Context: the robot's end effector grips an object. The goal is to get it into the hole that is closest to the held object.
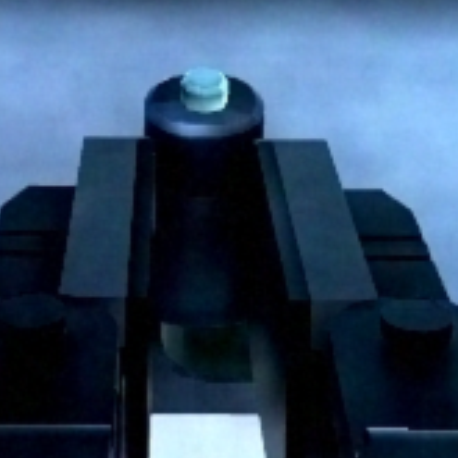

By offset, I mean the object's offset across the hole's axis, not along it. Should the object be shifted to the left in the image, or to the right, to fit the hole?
It should be shifted to the right.

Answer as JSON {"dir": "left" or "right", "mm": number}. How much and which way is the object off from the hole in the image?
{"dir": "left", "mm": 3}

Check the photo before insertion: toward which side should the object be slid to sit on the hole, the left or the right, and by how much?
The right, 3 mm

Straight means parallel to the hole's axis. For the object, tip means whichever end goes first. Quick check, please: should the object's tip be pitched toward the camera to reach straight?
No

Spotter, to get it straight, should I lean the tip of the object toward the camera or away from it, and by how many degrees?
Away from the camera, 6°

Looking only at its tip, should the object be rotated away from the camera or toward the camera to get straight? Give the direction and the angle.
Away from the camera, 6°

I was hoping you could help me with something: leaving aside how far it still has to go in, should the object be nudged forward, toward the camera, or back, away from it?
forward

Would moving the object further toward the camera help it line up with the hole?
Yes
